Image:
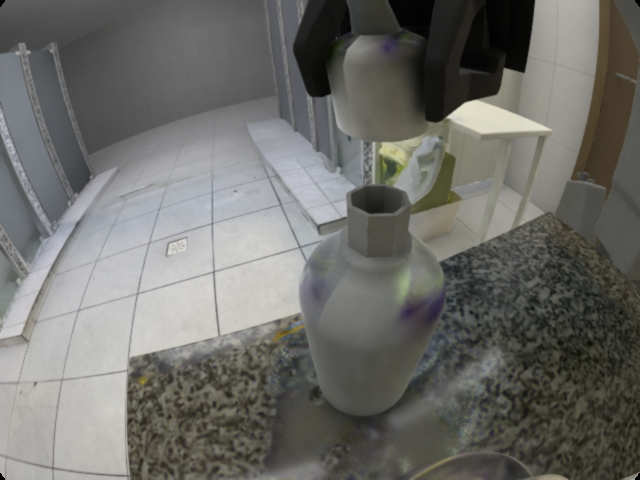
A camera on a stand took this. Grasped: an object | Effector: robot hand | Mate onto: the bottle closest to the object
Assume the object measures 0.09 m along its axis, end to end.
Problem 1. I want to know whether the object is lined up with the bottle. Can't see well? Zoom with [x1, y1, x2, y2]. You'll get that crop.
[190, 0, 500, 310]
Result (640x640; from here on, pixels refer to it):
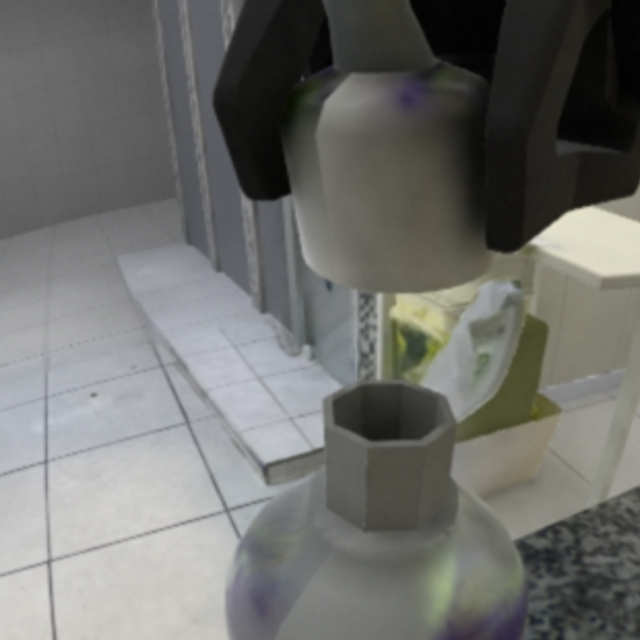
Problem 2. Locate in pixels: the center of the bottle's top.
(388, 410)
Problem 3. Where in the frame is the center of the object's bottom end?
(401, 241)
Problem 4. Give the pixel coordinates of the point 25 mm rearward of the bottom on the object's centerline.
(384, 45)
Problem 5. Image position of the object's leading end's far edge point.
(399, 202)
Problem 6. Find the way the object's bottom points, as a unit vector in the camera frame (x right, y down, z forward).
[0.18, 0.60, 0.78]
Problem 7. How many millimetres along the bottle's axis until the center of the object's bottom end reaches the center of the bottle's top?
24 mm
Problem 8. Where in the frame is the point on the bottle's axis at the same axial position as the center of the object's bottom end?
(391, 243)
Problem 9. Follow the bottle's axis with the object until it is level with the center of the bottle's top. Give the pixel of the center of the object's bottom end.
(396, 405)
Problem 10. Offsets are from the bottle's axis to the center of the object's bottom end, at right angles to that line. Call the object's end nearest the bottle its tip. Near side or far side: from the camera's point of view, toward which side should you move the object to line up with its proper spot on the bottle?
Near side
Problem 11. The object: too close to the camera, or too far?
Too far
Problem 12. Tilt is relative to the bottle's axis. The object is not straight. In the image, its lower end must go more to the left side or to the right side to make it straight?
left
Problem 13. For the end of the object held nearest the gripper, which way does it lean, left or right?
left
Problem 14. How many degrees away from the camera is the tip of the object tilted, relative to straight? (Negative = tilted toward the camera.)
14°
